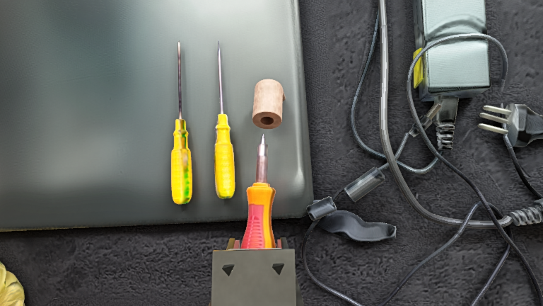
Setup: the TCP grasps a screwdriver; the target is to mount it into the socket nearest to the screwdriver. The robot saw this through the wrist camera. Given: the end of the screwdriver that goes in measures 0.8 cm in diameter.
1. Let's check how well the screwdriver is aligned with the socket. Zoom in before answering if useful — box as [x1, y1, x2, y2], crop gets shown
[220, 90, 320, 190]
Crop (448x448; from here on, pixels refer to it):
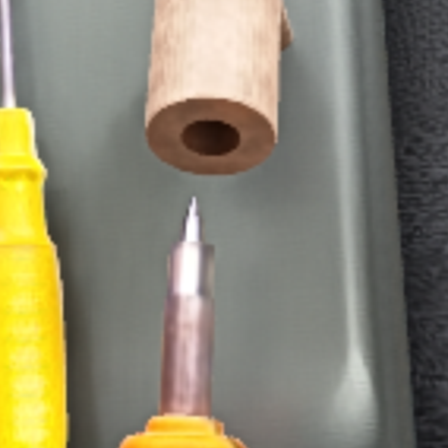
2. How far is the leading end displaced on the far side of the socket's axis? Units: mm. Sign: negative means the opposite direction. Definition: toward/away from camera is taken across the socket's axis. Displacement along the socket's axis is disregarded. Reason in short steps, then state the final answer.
Leading end at (194, 198), socket at (210, 138)
Gap along the axis ≈ 7.7 mm
Pushed straight in, it lands at (196, 157)
Its miss has a component of 20.4 px away from the camera
Scale that way ≈ 3.76 px/mm
Offset = 20.4 / 3.76 = 5.4 mm
Final answer: 5.4
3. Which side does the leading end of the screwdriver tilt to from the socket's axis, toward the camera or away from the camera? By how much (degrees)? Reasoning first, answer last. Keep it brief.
If it were straight, the screwdriver would be seen about 56° from end-on
It's seen about 74° from end-on
Its rear end leans 74 - 56 = 18° away from the camera, so its leading end points toward the camera
Final answer: toward, 18 degrees
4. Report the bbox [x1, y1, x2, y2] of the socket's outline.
[180, 119, 240, 156]
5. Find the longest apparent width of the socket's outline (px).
60 px
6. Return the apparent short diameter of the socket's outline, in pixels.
36 px
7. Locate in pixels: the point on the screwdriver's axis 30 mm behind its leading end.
(186, 388)
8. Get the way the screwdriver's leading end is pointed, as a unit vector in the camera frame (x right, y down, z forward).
[0.03, -0.98, 0.21]
